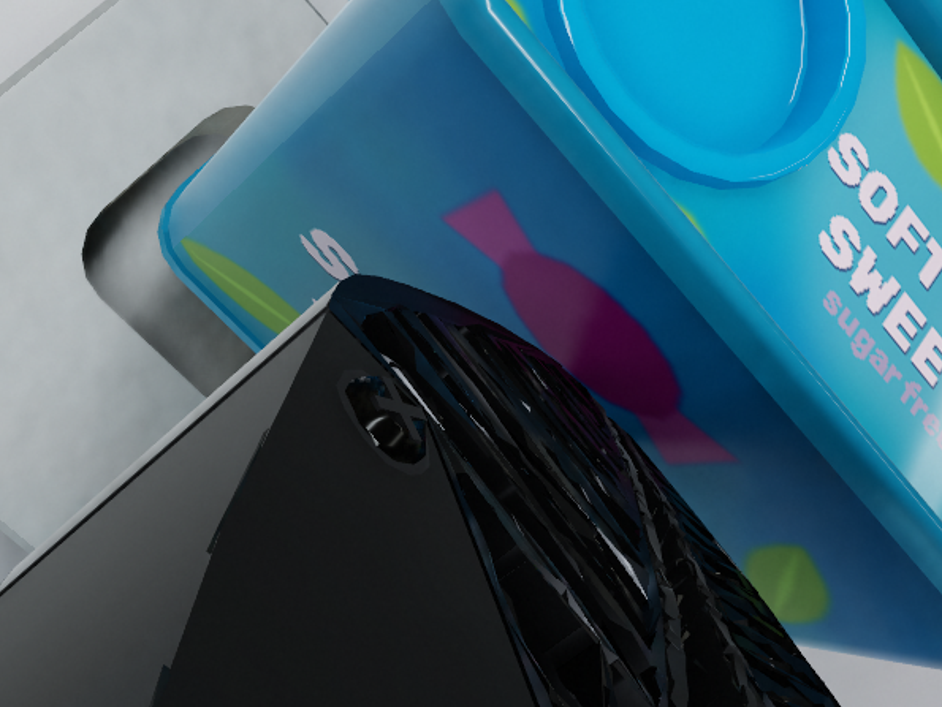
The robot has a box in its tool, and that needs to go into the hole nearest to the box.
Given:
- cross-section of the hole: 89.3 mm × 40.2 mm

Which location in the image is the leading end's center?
[424, 358]
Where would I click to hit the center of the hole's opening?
[357, 369]
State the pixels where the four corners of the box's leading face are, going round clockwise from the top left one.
[130, 230], [306, 75], [661, 461], [538, 628]
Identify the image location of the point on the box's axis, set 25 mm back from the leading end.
[496, 339]
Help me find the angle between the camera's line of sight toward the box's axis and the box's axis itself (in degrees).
23
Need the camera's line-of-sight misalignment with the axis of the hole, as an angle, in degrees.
19
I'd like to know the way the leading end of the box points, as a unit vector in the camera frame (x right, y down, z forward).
[-0.49, 0.11, 0.87]
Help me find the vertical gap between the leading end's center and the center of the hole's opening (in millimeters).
17.4
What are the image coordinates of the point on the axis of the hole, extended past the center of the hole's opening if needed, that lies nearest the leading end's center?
[396, 366]
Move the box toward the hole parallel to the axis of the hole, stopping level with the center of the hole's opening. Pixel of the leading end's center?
[384, 362]
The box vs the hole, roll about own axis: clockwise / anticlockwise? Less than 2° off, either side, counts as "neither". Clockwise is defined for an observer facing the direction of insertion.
neither
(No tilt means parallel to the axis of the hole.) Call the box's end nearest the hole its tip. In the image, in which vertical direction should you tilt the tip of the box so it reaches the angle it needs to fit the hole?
Up
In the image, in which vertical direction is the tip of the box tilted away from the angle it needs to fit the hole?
Down
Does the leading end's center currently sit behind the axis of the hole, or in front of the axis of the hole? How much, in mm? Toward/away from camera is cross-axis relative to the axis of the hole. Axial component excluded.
4.7 mm behind
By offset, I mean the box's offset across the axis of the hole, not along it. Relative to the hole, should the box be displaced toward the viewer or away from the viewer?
Toward the viewer
